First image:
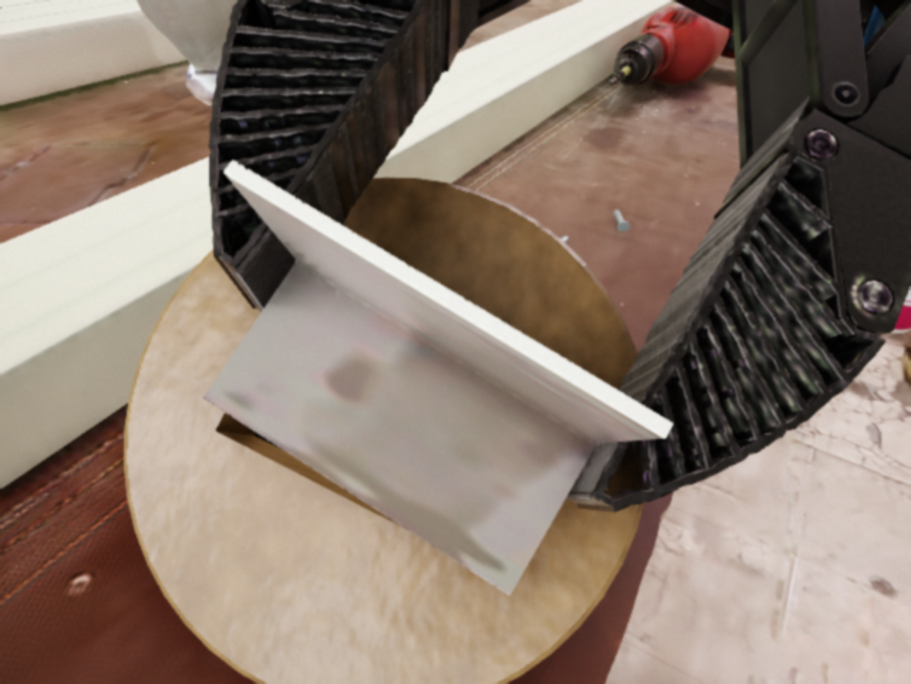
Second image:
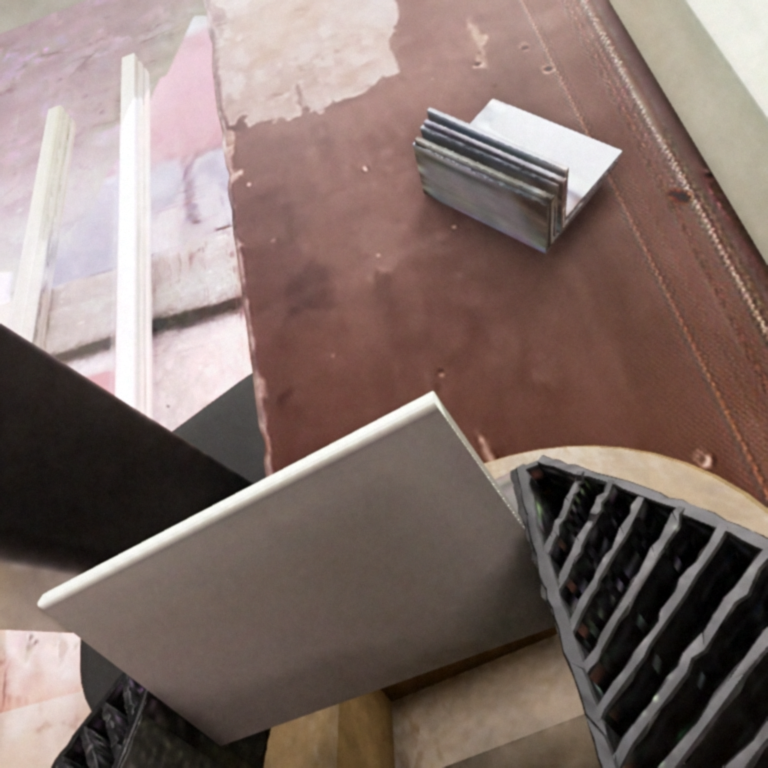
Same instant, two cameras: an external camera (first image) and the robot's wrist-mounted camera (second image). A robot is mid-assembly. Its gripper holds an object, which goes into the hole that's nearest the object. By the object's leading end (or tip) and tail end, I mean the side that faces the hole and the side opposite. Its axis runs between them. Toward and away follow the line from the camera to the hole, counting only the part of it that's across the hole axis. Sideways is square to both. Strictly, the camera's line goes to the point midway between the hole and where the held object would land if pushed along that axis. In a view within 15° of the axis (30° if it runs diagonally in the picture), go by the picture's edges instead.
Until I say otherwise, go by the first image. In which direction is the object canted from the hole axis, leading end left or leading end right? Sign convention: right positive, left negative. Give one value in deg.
-3.2
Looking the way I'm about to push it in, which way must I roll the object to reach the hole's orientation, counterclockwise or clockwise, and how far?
Counterclockwise, 5.9°.
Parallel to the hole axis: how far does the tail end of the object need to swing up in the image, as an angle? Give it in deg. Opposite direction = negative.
1.0
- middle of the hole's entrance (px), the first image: (381, 424)
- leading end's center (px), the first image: (402, 416)
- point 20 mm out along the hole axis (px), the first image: (360, 417)
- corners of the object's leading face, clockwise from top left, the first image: (305, 254), (600, 433), (508, 593), (207, 399)
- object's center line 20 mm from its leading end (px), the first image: (389, 407)
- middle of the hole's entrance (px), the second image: (486, 654)
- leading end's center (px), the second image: (387, 601)
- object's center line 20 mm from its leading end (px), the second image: (311, 517)
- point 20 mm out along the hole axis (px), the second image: (433, 580)
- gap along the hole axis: 23 mm
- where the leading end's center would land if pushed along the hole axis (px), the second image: (453, 685)
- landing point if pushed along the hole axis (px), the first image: (418, 424)
